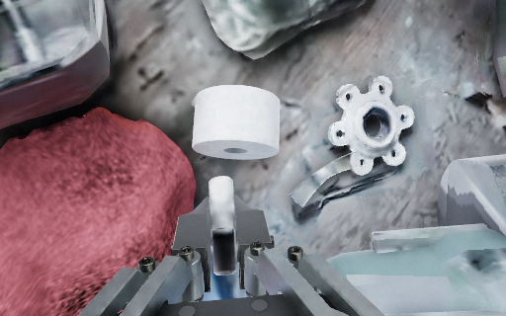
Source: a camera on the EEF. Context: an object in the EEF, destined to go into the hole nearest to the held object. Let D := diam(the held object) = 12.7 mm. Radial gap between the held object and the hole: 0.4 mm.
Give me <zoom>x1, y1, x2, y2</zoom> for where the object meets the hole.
<zoom>150, 130, 330, 310</zoom>
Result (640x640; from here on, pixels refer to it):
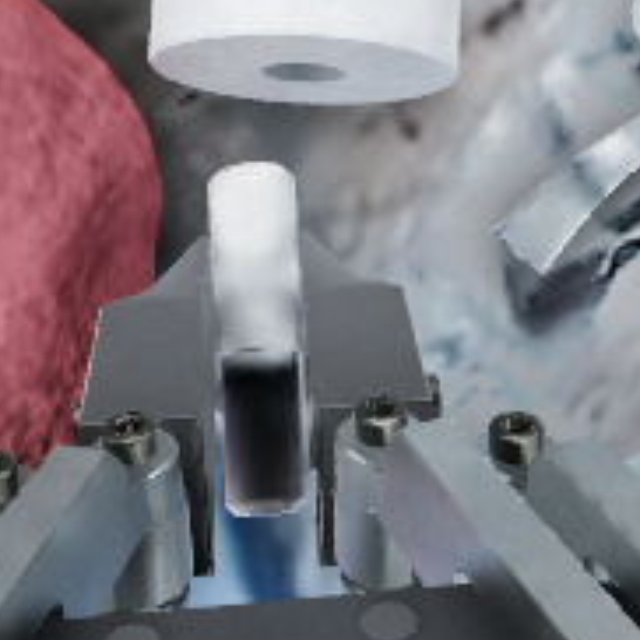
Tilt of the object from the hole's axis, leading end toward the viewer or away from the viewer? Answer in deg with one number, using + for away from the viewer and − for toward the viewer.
8
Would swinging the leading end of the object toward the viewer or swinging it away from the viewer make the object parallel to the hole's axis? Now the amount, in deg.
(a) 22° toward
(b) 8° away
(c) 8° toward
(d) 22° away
c
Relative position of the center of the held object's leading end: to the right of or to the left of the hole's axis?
Left
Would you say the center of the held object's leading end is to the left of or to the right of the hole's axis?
Left
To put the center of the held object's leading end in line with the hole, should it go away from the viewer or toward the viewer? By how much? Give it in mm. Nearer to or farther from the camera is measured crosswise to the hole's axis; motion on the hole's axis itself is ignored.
Unclear from this view: somewhere between 3.0 mm toward and 7.0 mm away. I'd look again from closer, or from another side.
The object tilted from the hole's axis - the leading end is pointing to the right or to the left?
Left
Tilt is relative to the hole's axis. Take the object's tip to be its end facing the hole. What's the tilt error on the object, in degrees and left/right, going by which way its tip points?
6° left
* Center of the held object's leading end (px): (251, 172)
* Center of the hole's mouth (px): (303, 73)
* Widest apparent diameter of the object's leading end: 85 px
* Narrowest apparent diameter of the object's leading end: 23 px
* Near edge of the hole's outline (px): (305, 62)
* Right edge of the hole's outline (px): (347, 75)
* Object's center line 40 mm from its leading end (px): (264, 447)
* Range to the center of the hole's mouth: 19.8 cm
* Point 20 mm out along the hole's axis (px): (297, 200)
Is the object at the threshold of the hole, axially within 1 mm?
No
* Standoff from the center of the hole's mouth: 16.5 mm
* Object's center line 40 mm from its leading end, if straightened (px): (236, 448)
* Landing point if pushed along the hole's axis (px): (257, 65)
